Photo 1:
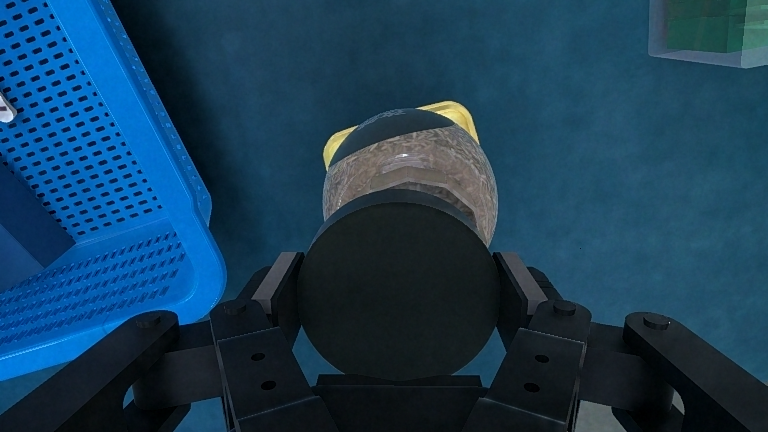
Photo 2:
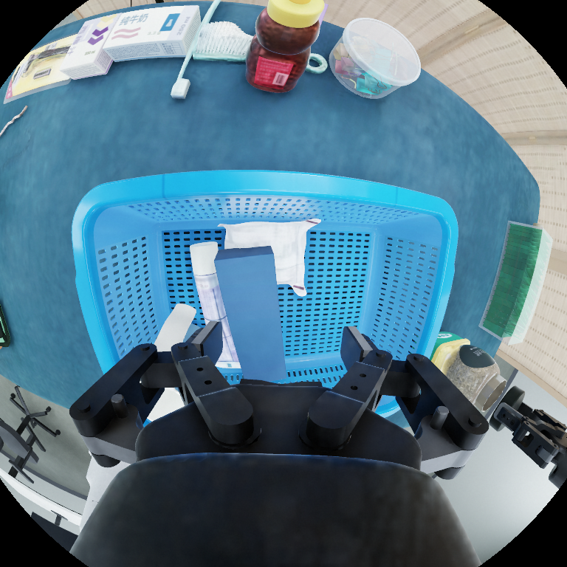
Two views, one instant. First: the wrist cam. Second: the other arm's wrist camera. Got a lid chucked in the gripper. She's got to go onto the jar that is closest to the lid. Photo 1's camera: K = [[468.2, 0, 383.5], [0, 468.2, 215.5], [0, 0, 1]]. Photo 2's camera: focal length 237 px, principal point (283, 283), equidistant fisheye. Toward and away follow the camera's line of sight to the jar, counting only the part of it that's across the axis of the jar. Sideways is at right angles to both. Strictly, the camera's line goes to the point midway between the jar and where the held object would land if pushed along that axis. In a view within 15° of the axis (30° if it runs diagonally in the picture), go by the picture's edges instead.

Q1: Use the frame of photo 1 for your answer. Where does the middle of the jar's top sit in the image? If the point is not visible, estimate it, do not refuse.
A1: (413, 247)
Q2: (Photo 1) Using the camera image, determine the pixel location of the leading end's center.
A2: (397, 276)
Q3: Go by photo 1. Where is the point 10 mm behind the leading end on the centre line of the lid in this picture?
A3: (398, 289)
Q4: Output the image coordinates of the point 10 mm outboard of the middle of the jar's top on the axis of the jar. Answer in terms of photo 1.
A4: (414, 259)
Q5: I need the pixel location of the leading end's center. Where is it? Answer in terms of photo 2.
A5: (502, 405)
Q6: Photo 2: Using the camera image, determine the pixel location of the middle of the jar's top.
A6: (494, 396)
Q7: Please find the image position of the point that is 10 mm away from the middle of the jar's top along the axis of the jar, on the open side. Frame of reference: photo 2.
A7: (499, 400)
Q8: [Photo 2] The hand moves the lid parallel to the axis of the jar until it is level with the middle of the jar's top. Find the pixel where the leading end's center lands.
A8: (493, 396)
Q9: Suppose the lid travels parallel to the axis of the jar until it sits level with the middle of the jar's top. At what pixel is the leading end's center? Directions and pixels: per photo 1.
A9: (397, 249)
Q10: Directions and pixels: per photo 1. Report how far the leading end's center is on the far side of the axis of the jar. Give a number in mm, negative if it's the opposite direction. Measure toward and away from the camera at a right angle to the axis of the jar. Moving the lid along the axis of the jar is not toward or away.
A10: +1
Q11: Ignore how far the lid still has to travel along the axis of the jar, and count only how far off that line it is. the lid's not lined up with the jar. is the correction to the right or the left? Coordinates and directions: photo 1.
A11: to the right
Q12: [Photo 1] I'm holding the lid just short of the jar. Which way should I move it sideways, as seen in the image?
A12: Right.
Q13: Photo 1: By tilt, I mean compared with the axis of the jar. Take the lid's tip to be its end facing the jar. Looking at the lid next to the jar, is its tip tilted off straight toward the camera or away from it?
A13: Its tip is tilted off away from the camera.
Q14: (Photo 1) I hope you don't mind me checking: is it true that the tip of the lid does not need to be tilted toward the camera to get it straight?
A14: No
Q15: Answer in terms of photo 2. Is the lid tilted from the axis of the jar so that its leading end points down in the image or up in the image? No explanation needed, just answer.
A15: Down
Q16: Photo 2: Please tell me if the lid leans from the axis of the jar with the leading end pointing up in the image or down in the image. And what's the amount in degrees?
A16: 5 degrees down
